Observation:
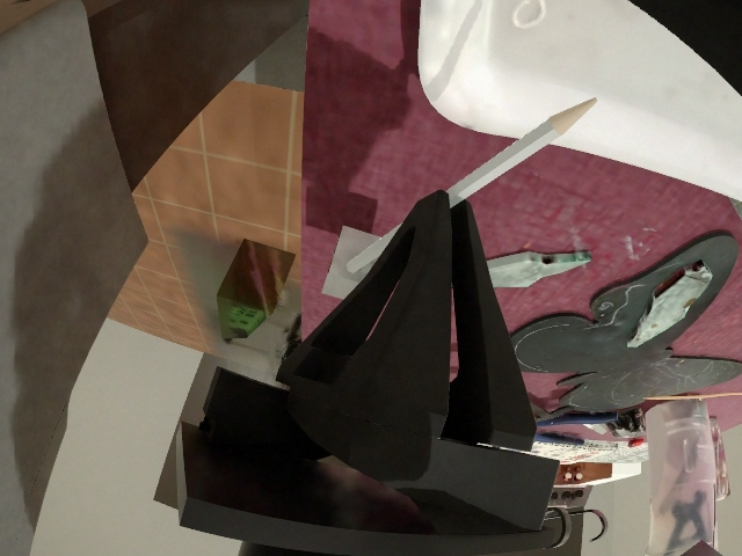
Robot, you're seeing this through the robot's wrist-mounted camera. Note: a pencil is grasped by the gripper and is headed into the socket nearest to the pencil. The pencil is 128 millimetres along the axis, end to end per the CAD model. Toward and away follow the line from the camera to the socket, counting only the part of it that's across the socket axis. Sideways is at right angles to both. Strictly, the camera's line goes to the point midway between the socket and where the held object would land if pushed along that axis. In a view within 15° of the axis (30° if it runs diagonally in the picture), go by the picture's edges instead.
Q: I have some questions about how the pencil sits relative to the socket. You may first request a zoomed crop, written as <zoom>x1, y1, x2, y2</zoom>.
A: <zoom>280, 200, 400, 320</zoom>
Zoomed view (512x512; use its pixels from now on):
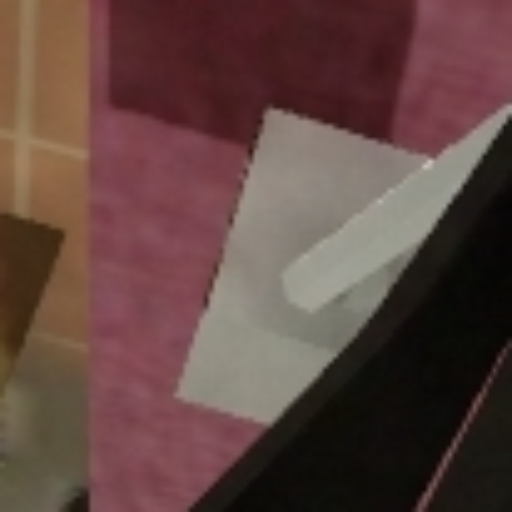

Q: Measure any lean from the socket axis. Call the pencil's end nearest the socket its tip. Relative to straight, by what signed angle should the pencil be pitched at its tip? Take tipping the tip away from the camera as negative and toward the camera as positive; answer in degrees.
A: -9.1°

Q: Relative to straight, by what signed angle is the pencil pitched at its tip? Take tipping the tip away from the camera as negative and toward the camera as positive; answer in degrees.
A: +9.1°

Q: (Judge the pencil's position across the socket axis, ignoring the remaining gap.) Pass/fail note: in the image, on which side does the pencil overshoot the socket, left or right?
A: Left

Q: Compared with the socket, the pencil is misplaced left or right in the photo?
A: Left

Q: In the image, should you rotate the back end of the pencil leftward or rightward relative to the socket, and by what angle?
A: Leftward, 16.1°

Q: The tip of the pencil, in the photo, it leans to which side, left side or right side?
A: left

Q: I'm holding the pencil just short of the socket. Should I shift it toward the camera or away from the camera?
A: I should shift it away from the camera.

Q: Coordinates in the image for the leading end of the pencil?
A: (305, 285)

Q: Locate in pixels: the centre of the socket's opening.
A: (348, 269)

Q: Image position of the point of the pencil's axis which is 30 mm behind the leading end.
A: (454, 180)

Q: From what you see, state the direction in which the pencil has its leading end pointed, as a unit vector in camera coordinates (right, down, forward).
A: [-0.51, 0.31, 0.80]

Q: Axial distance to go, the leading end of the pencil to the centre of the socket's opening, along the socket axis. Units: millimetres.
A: 8 mm

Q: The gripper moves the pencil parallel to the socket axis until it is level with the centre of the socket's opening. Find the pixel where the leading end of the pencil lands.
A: (294, 309)

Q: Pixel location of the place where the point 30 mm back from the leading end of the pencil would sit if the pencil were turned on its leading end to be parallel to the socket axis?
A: (359, 172)

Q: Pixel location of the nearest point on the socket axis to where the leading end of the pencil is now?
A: (361, 244)
